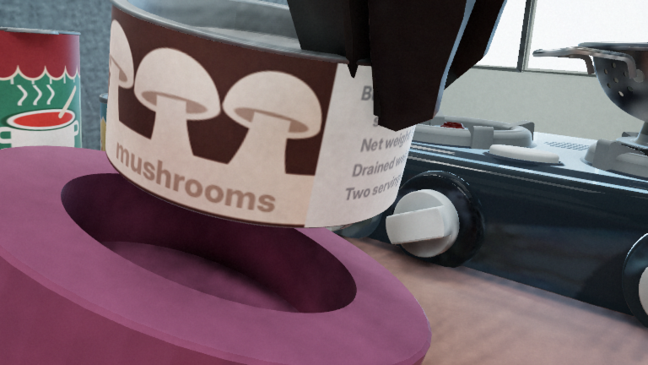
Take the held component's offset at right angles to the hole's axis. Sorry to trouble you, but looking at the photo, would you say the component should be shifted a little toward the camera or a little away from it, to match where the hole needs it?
toward
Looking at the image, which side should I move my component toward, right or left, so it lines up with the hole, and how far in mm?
Left, 2.3 mm
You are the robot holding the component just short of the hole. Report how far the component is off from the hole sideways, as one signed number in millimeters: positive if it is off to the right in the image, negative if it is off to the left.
+2.3 mm
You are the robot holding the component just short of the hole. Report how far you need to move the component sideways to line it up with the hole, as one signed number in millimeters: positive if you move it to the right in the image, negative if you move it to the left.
-2.3 mm
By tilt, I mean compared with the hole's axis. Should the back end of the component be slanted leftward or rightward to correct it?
It should be slanted rightward.
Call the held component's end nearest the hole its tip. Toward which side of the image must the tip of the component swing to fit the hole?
Left
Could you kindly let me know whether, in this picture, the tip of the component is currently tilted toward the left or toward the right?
The tip is tilted toward the right.
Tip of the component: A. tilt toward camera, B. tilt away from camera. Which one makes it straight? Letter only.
A
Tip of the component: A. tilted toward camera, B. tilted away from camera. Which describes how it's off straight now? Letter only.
B
